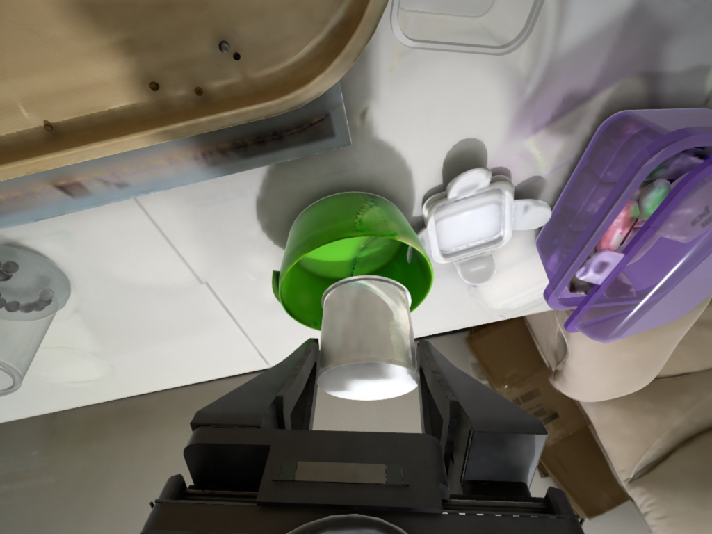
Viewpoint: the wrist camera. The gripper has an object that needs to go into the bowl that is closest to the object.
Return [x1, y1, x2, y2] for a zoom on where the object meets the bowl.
[110, 50, 500, 440]
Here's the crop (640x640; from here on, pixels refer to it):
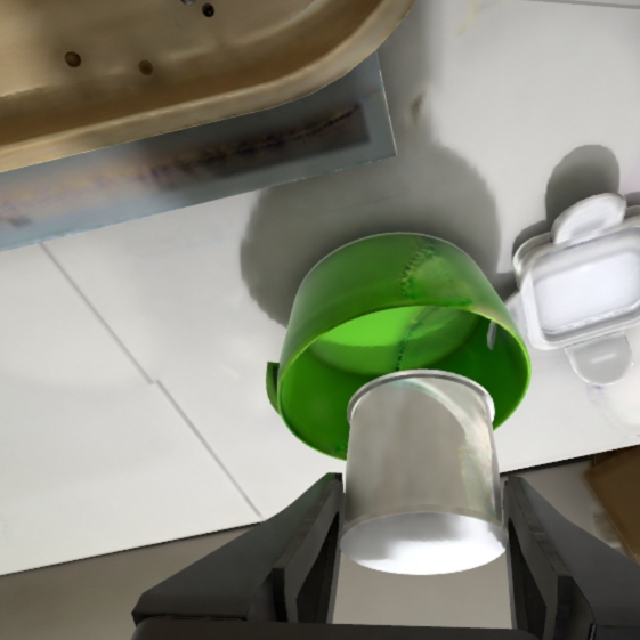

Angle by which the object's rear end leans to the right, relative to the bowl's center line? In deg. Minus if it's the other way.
-8

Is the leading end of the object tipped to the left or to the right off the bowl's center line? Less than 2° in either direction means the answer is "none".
Right

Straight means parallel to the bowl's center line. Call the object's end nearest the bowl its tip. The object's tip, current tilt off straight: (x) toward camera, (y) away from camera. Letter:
x

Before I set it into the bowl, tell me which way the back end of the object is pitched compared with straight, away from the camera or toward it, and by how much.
Away from the camera by 3°

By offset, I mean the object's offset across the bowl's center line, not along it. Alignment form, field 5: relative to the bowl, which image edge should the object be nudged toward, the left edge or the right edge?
Left edge

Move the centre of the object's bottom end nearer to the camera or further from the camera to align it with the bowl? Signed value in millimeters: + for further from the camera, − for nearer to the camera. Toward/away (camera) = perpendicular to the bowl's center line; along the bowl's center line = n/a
+23.2

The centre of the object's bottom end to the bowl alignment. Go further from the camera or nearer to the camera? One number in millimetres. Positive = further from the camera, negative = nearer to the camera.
+23.2

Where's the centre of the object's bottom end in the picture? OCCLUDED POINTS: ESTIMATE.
[420, 412]

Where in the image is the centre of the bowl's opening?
[406, 396]

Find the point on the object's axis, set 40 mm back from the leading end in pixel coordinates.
[422, 527]

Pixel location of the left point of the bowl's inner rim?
[285, 418]

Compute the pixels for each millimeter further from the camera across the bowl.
1.6

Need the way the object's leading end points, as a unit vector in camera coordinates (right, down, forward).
[0.00, -0.79, 0.62]

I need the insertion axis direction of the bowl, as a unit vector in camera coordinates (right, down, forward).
[-0.13, -0.74, 0.66]

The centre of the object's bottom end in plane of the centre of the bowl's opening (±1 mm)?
No

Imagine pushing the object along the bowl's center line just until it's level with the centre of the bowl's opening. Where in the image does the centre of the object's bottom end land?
[410, 356]
